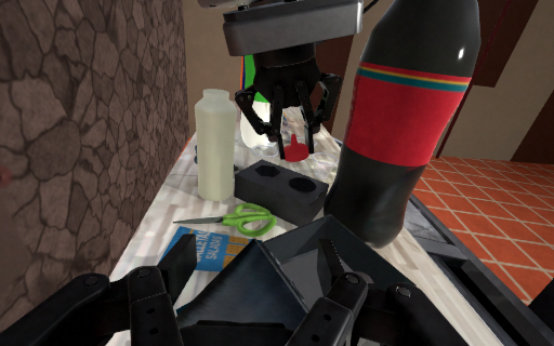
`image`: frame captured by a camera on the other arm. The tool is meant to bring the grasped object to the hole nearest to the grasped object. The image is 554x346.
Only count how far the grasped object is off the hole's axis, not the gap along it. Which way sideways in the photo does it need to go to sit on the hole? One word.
right
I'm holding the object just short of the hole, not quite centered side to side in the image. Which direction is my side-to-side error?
Leftward.
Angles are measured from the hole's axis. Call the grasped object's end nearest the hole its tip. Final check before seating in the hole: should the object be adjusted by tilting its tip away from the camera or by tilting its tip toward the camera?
It should be adjusted by tilting its tip 5° toward the camera.
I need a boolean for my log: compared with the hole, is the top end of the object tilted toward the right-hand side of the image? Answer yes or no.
no
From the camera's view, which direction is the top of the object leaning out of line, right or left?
Left
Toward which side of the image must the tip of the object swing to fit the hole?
Left
